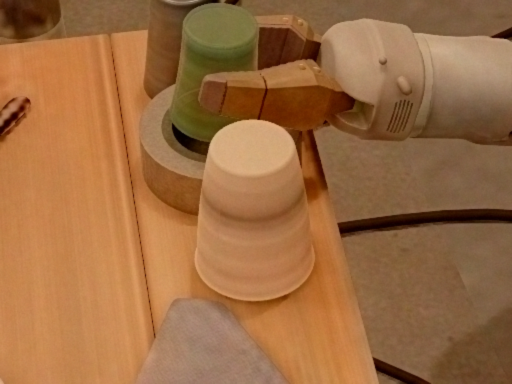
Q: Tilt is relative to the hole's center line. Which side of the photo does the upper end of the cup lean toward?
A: The right.
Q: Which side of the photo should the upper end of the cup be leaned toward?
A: The left.
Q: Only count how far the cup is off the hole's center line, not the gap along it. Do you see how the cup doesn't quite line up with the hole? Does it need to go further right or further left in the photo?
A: It needs to go further right.
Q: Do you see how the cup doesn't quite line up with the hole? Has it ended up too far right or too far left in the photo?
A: It's ended up too far left.
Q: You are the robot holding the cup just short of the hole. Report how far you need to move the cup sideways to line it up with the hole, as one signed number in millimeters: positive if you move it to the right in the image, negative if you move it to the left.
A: +3.9 mm
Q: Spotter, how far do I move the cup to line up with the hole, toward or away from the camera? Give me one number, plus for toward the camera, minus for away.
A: +5.1 mm
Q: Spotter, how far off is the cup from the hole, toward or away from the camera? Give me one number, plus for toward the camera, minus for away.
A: -5.1 mm
